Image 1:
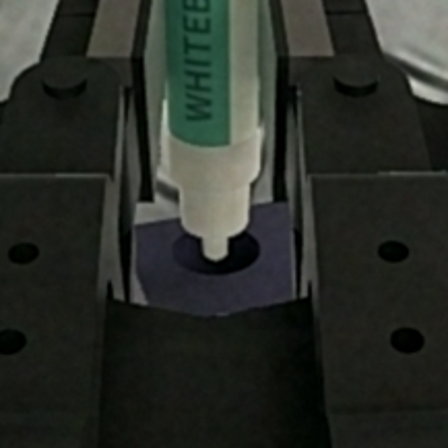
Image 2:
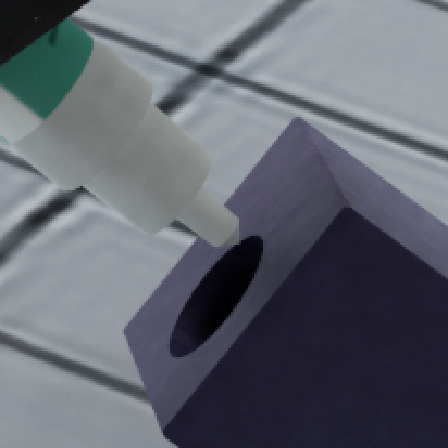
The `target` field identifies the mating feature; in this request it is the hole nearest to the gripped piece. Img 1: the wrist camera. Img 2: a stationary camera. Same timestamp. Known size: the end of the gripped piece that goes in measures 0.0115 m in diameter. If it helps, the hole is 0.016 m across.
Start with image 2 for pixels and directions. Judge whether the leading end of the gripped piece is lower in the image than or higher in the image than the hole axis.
higher

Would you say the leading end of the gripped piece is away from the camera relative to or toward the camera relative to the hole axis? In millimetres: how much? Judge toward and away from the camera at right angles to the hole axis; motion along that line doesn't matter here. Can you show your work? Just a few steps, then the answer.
Image 2: leading end at (240, 243), hole at (216, 296)
Image 1: leading end at (215, 261), hole at (216, 249)
Let g be the gap along the axis, d the offset away from image 2's camera, and s the offset downward in image 2
s ≈ -6.1 mm
In image 2 it looks 1.3 mm out along the axis: 0.96 g + 0.29 d = 1.3
In image 1 it looks -0.1 mm across the axis (right is positive): 0.9 d - 0.44 s = -0.1
Solving: g = 2.3 mm, d = -3.1 mm
Answer: toward, 3.1 mm
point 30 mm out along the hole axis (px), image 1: (213, 99)
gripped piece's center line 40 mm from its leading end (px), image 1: (211, 51)
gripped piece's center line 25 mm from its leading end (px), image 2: (65, 103)
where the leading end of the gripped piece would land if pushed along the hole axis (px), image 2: (256, 255)
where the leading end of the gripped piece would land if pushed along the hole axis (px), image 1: (215, 271)

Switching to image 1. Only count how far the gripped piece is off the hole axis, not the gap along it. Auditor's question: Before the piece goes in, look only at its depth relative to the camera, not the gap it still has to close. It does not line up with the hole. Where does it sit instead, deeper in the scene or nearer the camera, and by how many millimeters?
Nearer the camera, 6.9 mm

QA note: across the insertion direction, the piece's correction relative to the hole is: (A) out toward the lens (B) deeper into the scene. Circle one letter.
B
